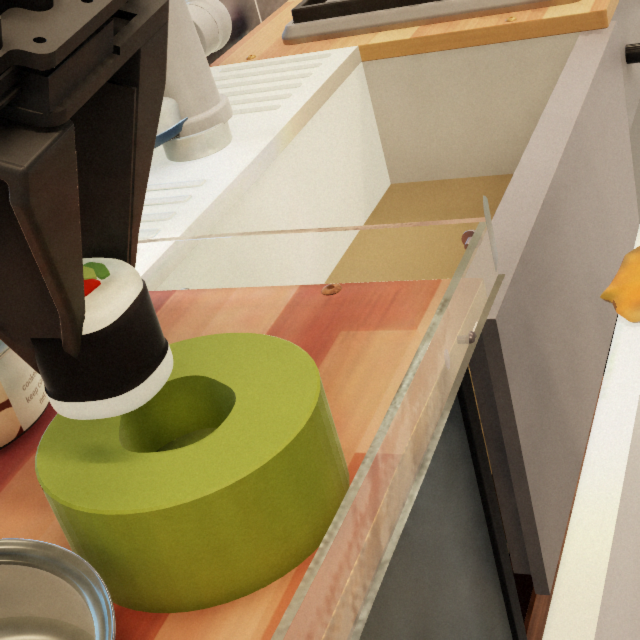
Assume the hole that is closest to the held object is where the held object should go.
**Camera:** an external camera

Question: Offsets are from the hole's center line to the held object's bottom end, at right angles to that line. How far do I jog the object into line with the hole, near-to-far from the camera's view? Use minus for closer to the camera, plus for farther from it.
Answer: +6.6 mm

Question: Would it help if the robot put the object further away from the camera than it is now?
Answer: Yes

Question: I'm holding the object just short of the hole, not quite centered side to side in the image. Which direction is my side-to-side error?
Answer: Leftward.

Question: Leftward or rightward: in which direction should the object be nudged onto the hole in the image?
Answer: Rightward

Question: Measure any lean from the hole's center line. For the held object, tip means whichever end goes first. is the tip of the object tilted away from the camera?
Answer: yes

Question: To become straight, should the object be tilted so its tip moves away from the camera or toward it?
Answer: It should be tilted so its tip moves toward the camera.
